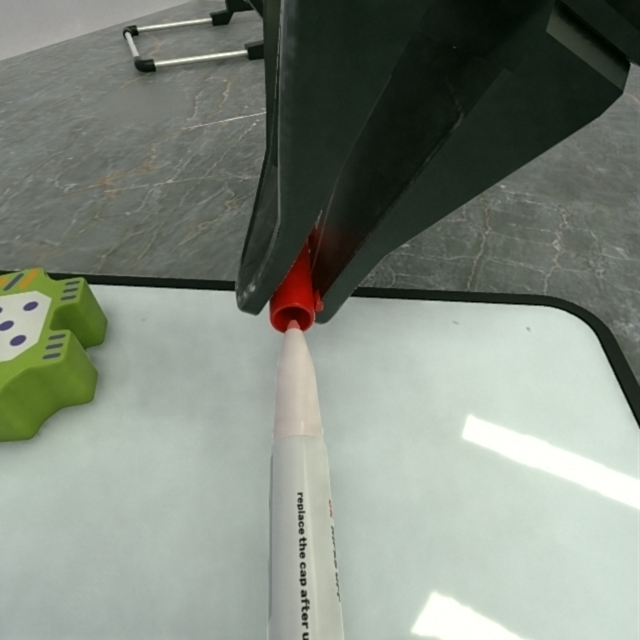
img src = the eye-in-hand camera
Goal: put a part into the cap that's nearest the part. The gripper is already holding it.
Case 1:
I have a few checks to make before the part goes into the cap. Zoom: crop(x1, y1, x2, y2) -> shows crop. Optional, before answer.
crop(220, 260, 380, 420)
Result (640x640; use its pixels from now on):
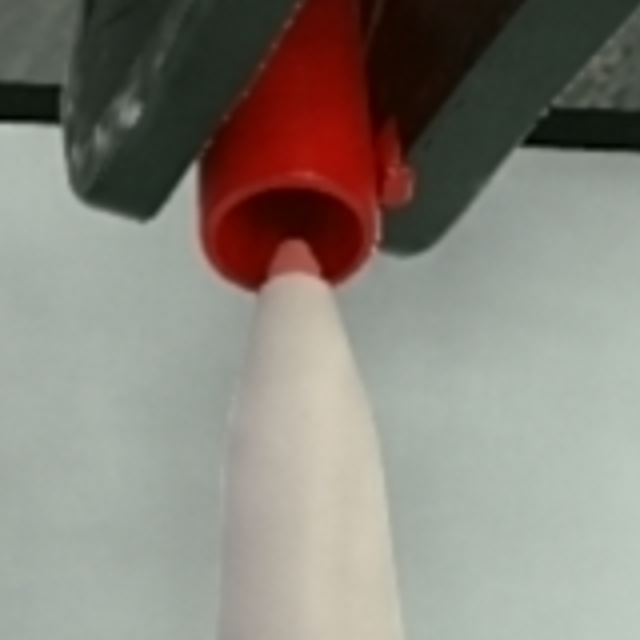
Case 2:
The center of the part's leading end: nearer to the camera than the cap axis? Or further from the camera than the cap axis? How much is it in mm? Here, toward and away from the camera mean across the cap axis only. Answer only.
0.2 mm further
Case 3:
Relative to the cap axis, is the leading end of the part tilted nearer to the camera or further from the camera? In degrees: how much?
3° further
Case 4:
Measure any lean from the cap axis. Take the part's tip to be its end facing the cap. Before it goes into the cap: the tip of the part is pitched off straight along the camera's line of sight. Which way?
Away from the lens
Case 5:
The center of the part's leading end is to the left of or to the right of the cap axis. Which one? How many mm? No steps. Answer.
0.3 mm right
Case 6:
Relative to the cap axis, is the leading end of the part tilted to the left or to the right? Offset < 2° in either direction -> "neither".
neither
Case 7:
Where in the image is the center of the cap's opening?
(289, 239)
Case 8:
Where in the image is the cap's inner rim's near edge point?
(286, 185)
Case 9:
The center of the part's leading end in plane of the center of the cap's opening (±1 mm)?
yes
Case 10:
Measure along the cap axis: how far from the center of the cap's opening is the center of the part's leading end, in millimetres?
0.4 mm
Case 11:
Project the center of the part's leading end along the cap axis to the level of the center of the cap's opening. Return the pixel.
(294, 241)
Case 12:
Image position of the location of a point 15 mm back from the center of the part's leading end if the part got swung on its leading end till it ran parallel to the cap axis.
(306, 455)
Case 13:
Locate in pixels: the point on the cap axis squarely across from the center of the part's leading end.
(289, 244)
